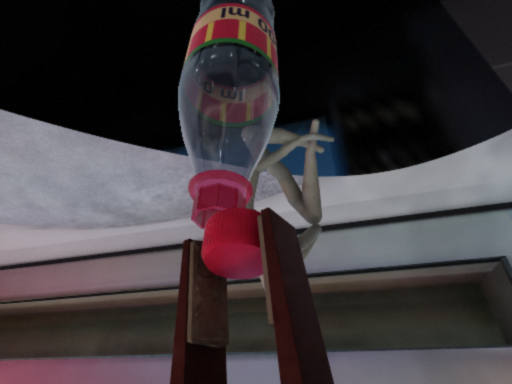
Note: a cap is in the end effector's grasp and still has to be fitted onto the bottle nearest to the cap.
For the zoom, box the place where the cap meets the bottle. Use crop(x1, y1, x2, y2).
crop(130, 130, 310, 310)
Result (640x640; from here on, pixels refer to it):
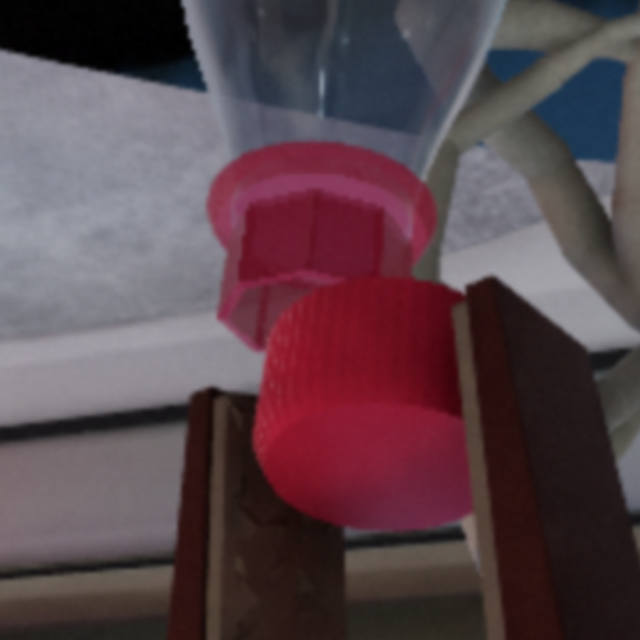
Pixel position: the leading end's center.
[391, 358]
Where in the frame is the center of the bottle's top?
[313, 320]
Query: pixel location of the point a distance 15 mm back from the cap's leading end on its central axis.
[385, 464]
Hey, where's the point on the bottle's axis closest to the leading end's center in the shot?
[308, 373]
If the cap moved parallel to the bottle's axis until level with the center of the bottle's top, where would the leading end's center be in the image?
[393, 304]
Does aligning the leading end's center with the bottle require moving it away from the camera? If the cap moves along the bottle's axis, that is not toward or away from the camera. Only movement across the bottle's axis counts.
Yes
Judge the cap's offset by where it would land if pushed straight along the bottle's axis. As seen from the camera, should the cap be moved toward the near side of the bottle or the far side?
far
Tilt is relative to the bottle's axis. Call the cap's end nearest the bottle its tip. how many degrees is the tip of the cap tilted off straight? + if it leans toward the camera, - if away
-10°
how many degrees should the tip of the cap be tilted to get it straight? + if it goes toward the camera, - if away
+10°
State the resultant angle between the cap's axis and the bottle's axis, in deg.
10°
